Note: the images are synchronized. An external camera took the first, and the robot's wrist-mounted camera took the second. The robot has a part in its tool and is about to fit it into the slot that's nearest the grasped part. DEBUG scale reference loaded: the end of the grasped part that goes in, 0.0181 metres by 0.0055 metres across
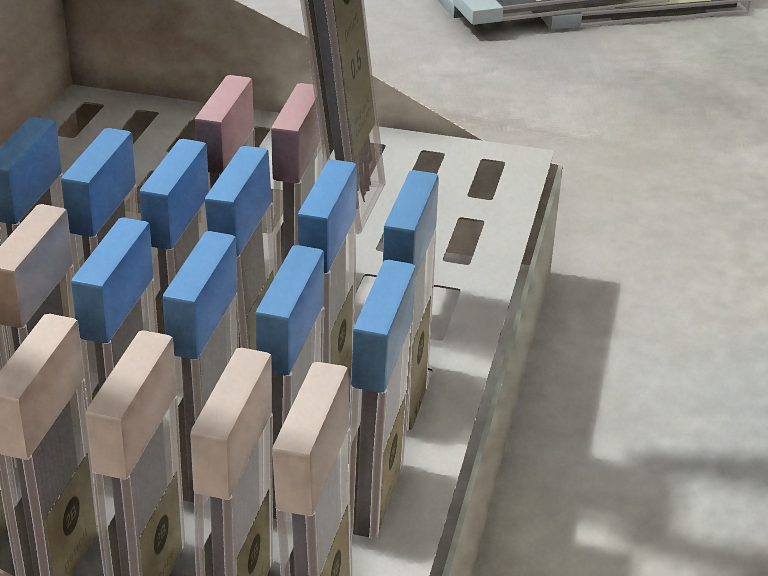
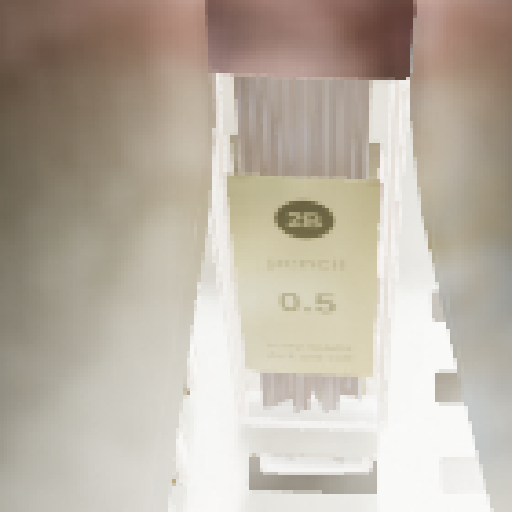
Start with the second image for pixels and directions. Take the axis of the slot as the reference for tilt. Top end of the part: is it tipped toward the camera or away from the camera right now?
away
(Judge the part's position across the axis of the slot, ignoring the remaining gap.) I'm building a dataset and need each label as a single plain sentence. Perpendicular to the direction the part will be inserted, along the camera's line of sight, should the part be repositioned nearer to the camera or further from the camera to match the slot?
It should be repositioned nearer to the camera.
